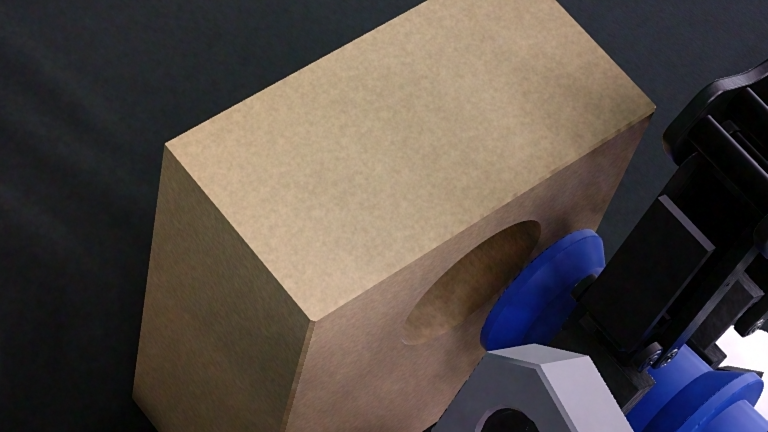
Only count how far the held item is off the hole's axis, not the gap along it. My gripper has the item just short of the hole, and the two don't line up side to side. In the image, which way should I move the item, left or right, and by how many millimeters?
Left, 9.0 mm
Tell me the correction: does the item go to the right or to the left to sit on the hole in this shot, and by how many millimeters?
To the left, 9.0 millimeters
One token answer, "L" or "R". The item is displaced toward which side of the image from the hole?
R
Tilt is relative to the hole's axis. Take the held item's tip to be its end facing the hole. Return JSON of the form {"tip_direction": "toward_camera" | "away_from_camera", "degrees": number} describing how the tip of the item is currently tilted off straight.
{"tip_direction": "away_from_camera", "degrees": 2.3}
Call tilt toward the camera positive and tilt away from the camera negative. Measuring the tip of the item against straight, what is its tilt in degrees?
-2.3°
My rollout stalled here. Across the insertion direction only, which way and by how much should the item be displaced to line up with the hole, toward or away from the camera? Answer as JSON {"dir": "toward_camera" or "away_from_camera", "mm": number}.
{"dir": "toward_camera", "mm": 9.5}
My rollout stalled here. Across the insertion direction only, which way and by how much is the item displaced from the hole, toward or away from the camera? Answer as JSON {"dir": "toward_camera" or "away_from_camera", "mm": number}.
{"dir": "away_from_camera", "mm": 9.5}
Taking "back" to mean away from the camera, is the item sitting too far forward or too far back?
too far back
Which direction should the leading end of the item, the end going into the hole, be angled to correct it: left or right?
right
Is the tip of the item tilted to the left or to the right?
The tip is tilted to the left.
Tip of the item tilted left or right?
Left
